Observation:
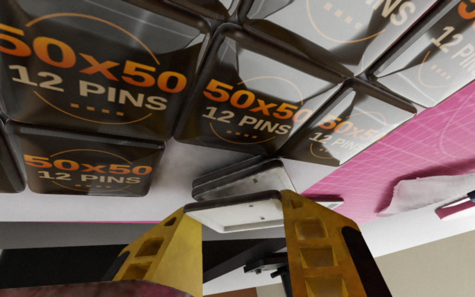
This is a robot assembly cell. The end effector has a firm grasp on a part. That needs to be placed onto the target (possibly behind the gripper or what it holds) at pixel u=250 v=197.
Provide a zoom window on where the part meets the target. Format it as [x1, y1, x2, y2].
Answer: [160, 57, 400, 297]
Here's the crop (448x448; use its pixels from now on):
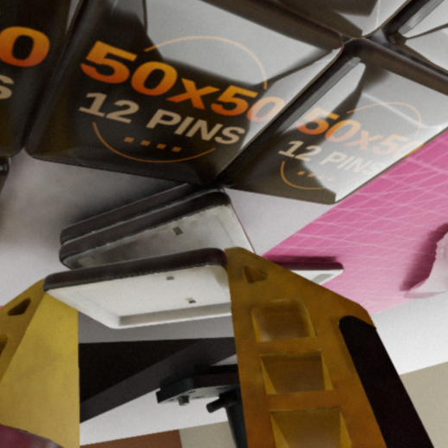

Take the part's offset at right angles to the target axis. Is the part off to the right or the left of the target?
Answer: It's off to the left.

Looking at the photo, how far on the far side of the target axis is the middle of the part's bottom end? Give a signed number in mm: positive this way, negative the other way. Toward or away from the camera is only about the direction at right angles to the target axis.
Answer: 1

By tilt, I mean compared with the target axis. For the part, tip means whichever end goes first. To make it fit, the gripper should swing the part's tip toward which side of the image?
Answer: Left

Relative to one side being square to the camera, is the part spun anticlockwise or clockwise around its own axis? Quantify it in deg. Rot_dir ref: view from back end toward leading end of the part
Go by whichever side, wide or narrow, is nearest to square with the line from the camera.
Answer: 17.5° anticlockwise
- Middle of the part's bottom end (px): [155, 282]
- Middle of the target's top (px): [168, 262]
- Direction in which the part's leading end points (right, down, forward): [-0.03, -0.84, 0.55]
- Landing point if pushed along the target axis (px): [152, 267]
